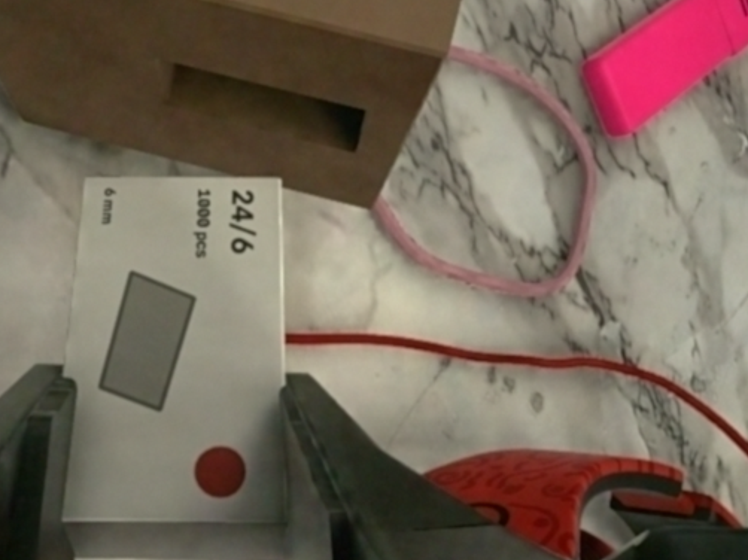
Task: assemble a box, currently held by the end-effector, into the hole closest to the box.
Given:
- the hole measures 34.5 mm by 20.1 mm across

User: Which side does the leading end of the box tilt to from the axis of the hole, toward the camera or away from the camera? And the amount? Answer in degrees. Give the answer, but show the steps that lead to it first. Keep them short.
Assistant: If it were straight, the box would be seen about 76° from end-on
It's seen about 54° from end-on
Its tail end leans 76 - 54 = 22° toward the camera, so its leading end points away from the camera
Answer: 22° away
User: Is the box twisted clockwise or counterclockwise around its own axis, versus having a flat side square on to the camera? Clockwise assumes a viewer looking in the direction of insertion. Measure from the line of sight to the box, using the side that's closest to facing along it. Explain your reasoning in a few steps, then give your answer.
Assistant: Across its leading end, its midline runs from [89, 205] to [279, 207]
Square to the camera, that would run from [89, 202] to [278, 210]
So it's rolled about 4° counterclockwise
Answer: Counterclockwise
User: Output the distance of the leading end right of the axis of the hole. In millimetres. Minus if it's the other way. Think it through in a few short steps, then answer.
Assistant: Leading end at [184, 206], hole at [260, 107]
Gap along the axis ≈ 19.9 mm
Pushed straight in, it lands at [217, 92]
Its miss has a component of 45.5 px left
Scale that way ≈ 6.11 px/mm
Offset = 45.5 / 6.11 = 7.4 mm
Answer: -7.4
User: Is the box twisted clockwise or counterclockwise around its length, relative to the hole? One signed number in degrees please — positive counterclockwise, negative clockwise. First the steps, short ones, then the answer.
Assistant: Across its leading end, its midline runs from [89, 205] to [279, 207]
Matched to the hole, that would run from [89, 203] to [278, 209]
So it's rolled about 2° counterclockwise
Answer: 2
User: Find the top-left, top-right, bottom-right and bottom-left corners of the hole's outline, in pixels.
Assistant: [154, 57], [370, 111], [355, 153], [163, 104]
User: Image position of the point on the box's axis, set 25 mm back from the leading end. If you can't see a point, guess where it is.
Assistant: [178, 343]
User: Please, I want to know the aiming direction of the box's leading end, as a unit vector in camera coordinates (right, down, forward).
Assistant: [0.01, -0.85, 0.53]
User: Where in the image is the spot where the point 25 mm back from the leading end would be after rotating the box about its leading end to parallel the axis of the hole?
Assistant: [141, 356]
